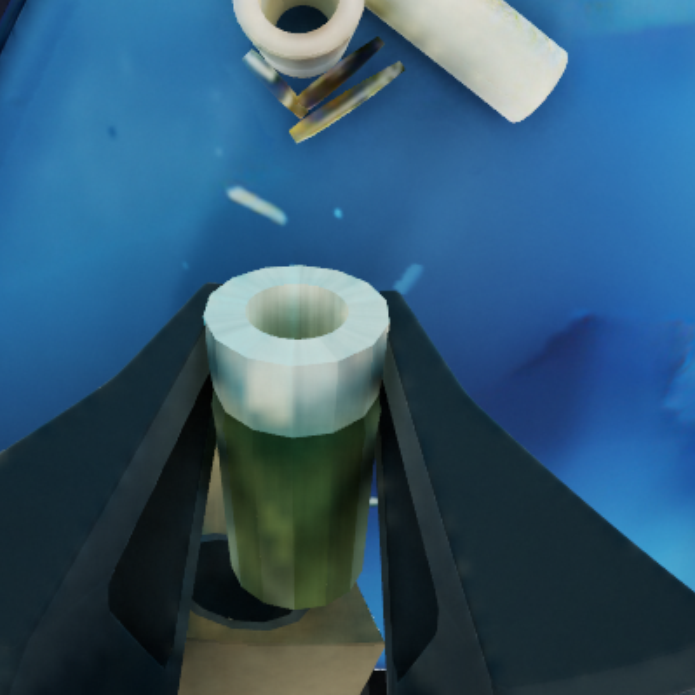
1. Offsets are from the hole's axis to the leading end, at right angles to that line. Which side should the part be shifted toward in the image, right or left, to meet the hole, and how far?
Left, 9.8 mm

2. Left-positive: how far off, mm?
-9.8 mm

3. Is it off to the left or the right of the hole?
right

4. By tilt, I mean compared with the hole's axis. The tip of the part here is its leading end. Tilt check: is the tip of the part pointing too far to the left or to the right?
right

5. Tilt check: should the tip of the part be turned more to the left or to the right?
left

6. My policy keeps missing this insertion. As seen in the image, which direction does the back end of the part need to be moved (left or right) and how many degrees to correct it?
Right, 11 degrees

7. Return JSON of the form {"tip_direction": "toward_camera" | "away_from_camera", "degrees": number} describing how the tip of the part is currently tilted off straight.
{"tip_direction": "away_from_camera", "degrees": 18}

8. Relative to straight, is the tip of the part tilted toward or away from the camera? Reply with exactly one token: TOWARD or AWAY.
AWAY

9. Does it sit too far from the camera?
No.
